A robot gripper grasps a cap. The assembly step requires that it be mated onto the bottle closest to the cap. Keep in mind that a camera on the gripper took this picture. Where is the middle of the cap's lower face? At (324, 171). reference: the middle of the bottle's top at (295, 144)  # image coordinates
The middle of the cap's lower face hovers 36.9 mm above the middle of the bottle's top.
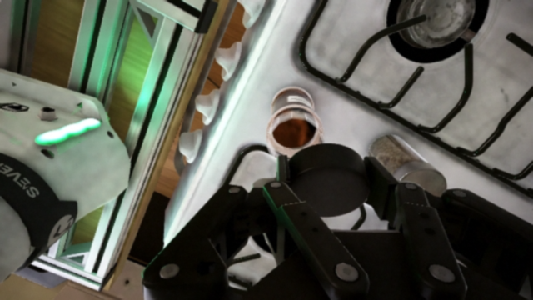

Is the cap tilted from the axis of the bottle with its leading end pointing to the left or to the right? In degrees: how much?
4° right
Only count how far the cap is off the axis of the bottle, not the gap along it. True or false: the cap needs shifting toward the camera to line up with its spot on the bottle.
True
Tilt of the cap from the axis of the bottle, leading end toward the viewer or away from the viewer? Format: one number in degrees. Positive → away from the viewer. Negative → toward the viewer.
-20
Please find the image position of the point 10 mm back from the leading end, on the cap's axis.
(325, 183)
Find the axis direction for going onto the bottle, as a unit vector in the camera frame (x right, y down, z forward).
[0.07, -0.39, 0.92]
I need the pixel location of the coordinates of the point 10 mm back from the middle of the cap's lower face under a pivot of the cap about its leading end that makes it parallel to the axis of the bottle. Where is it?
(326, 179)
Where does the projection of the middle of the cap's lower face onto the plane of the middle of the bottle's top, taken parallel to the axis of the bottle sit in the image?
(317, 149)
